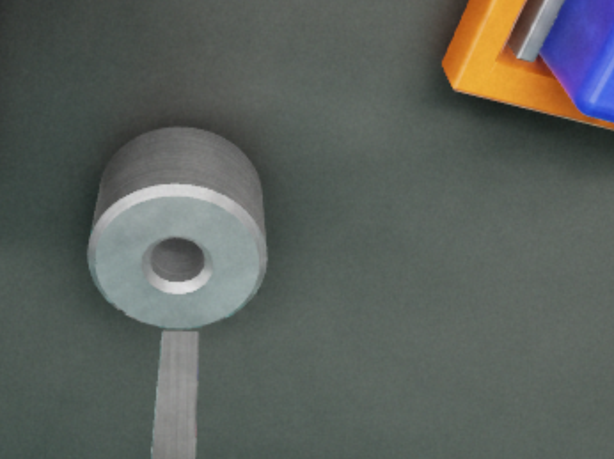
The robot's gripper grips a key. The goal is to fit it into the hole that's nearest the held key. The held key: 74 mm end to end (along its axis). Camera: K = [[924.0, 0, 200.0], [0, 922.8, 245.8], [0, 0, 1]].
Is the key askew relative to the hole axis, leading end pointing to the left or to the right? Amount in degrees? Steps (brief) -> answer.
Leading end at (180, 344)
30 mm back along its center line: (174, 441)
If it were straight, that would be at (175, 448)
The difference has a component of 1.4 px to the left
At about 5.25 px/mm, that's 1.4 / 5.25 = 0.3 mm
Its tail end leans asin(0.3 / 30) = 1° that way, so its leading end points to the right
Answer: Right, 1 degree

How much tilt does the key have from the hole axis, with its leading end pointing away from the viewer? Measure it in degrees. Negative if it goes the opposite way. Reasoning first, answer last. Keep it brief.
Leading end at (180, 344)
30 mm back along its center line: (174, 441)
If it were straight, that would be at (175, 448)
The difference has a component of 7.2 px toward the viewer
At about 3.62 px/mm, that's 7.2 / 3.62 = 2.0 mm
Its tail end leans asin(2.0 / 30) = 4° that way, so its leading end points away from the viewer
Answer: 4

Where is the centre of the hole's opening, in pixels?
(177, 265)

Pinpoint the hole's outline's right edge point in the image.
(210, 267)

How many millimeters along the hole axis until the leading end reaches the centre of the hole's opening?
29.3 mm

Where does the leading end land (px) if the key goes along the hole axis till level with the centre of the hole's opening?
(184, 264)
